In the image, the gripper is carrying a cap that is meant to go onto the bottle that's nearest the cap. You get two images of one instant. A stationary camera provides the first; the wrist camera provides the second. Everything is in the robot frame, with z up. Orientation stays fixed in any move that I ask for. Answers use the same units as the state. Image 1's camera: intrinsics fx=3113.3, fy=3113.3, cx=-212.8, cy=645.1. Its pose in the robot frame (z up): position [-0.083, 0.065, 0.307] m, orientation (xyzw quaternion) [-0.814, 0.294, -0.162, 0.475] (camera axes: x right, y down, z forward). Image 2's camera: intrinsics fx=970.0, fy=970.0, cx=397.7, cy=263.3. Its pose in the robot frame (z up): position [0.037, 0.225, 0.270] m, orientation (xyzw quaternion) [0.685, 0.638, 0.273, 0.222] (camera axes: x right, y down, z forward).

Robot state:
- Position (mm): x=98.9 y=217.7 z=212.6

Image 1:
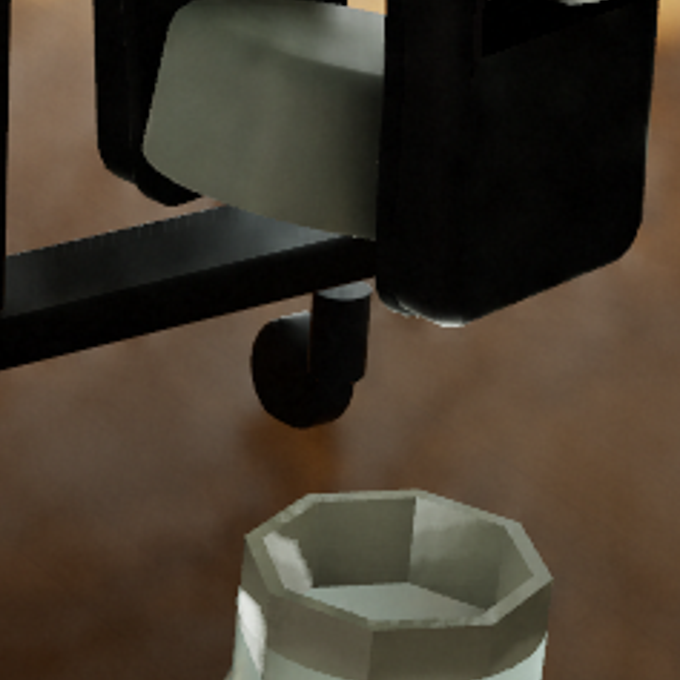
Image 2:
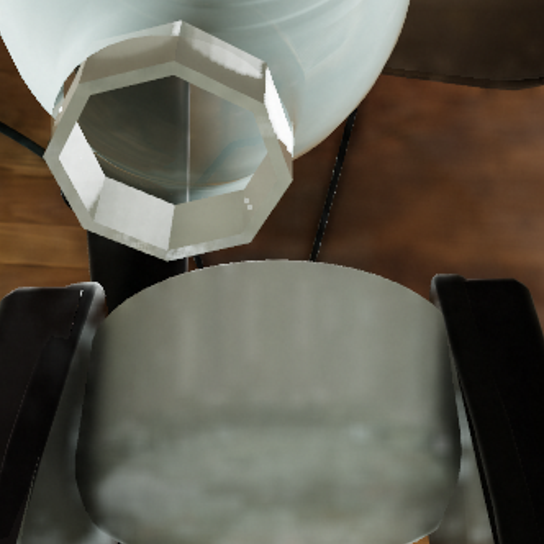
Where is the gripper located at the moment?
x=98.9 y=217.7 z=212.6
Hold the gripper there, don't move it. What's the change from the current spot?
x=0.0 y=0.0 z=0.0
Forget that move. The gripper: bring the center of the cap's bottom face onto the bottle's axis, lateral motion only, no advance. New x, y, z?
x=98.1 y=206.7 z=212.6
